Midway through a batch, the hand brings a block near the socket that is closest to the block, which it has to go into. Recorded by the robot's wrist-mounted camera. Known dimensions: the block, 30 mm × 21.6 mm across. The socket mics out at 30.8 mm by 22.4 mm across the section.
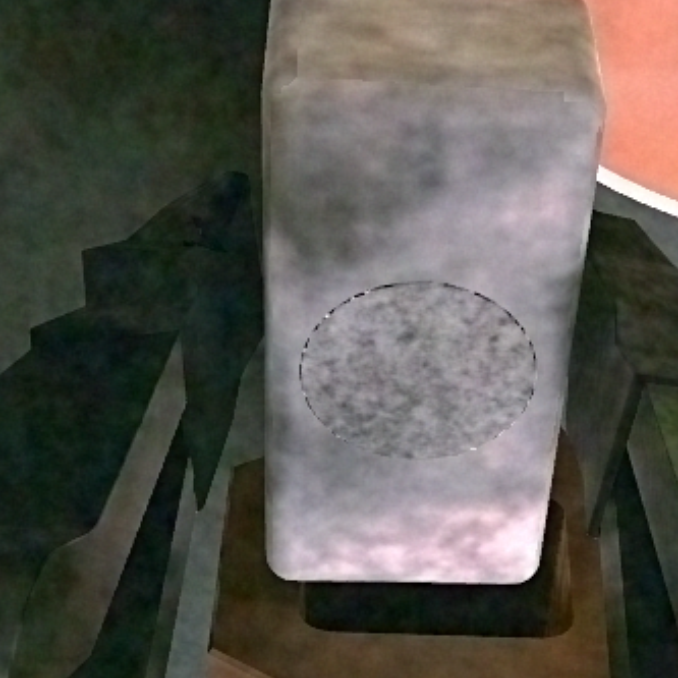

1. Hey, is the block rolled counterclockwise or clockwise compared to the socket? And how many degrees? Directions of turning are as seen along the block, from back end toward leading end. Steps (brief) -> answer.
Across its leading end, its midline runs from [273, 520] to [529, 525]
Matched to the socket, that would run from [273, 518] to [529, 527]
So it's rolled about 1° counterclockwise
Final answer: 1 degree counterclockwise

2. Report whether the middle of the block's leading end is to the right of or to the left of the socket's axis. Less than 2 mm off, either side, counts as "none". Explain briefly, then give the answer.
Leading end at [402, 523], socket at [437, 560]
Gap along the axis ≈ 4.0 mm
Pushed straight in, it lands at [400, 547]
Its miss has a component of 37.8 px left
Scale that way ≈ 8.66 px/mm
Offset = 37.8 / 8.66 = 4.4 mm
Final answer: left

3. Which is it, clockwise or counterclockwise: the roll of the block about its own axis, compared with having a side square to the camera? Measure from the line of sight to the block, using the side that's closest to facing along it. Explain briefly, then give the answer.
Across its leading end, its midline runs from [273, 520] to [529, 525]
Square to the camera, that would run from [273, 515] to [529, 530]
So it's rolled about 3° counterclockwise
Final answer: counterclockwise

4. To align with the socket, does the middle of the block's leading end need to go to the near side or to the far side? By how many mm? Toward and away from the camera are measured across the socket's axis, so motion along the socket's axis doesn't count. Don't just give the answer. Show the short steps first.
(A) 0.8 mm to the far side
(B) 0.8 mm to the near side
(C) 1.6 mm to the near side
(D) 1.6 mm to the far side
Leading end at [402, 523], socket at [437, 560]
Gap along the axis ≈ 4.0 mm
Pushed straight in, it lands at [400, 547]
Its miss has a component of 10.2 px to the far side
Scale that way ≈ 6.35 px/mm
Offset = 10.2 / 6.35 = 1.6 mm
Final answer: C

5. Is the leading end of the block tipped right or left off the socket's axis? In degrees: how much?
1 degree right

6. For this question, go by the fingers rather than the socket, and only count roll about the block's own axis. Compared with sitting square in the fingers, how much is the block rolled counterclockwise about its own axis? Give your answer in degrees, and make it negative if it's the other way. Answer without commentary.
1

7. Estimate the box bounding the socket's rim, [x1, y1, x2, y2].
[296, 485, 575, 639]

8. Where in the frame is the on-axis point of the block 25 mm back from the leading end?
[414, 357]

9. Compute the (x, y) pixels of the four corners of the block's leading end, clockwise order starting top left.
[277, 457], [524, 463], [535, 592], [268, 588]

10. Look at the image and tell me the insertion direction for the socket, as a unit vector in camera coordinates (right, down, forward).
[-0.13, 0.73, 0.67]

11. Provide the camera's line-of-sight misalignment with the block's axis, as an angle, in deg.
44

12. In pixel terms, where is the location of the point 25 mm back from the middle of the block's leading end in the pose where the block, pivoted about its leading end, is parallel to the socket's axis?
[416, 358]
